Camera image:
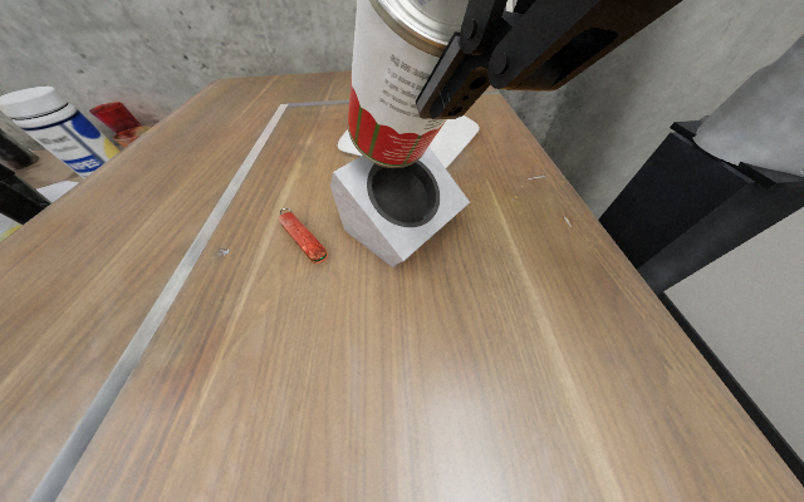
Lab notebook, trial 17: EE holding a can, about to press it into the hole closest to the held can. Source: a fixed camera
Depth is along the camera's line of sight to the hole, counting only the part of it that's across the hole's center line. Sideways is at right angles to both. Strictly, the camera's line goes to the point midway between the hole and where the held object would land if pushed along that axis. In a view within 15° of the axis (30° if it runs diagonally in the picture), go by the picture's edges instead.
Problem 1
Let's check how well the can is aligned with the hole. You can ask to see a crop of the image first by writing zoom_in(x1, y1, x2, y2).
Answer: zoom_in(200, 0, 490, 290)
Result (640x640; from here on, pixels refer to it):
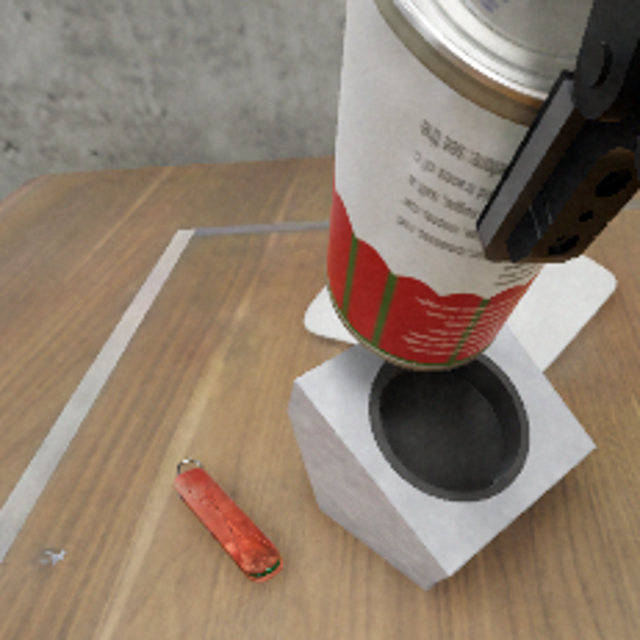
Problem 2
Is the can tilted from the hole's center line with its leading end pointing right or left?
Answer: Right
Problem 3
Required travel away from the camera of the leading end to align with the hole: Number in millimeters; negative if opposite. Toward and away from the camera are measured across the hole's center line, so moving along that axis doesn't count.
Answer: -7
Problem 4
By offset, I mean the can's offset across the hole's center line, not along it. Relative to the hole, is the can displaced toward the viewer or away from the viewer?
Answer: Away from the viewer
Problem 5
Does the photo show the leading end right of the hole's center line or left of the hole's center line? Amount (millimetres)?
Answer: 41 mm left
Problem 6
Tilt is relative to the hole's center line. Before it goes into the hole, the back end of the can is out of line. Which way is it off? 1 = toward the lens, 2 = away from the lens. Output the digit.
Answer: 1
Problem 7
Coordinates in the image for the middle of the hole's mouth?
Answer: [454, 419]
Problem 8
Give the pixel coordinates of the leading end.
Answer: [419, 285]
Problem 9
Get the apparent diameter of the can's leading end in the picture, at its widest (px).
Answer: 189
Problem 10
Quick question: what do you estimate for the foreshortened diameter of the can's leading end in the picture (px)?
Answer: 159
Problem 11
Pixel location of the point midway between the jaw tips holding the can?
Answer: [473, 100]
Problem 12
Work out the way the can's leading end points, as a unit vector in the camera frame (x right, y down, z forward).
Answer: [-0.27, 0.13, 0.96]
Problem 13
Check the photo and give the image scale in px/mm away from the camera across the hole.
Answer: 1.9
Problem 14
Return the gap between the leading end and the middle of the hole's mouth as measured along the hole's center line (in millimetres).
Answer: 43
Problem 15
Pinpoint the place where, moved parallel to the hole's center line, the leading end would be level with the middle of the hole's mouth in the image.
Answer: [386, 349]
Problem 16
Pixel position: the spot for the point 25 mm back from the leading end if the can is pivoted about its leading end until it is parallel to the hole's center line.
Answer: [445, 235]
